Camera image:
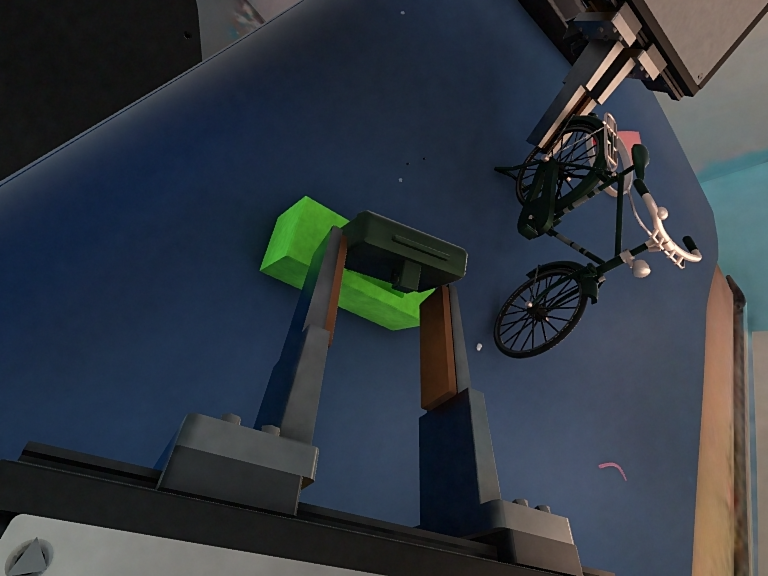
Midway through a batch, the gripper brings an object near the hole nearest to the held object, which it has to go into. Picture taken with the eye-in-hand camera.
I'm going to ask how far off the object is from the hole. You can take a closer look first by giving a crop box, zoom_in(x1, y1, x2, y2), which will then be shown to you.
zoom_in(180, 90, 470, 380)
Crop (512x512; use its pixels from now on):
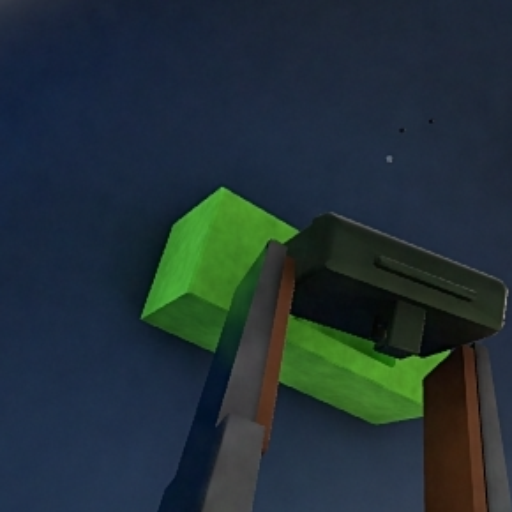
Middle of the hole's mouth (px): [334, 305]
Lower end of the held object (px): [351, 306]
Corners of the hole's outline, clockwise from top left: [269, 235], [405, 312], [394, 369], [250, 297]
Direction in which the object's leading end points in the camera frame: [-0.45, 0.17, 0.87]
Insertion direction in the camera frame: [-0.60, 0.19, 0.77]
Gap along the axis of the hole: 23 mm
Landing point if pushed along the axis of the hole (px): [297, 327]
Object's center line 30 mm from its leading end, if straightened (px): [442, 270]
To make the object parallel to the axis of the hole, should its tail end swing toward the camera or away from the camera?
Away
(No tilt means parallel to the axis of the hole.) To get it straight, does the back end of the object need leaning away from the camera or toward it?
Away from the camera
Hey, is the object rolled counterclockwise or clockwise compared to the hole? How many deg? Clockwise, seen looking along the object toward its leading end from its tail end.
Counterclockwise, 5 deg
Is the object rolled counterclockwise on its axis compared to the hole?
Yes
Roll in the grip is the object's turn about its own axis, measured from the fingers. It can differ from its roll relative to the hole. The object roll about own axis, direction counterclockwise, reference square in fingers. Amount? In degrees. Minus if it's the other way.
+7
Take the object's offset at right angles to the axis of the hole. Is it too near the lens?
Yes
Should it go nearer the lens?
No
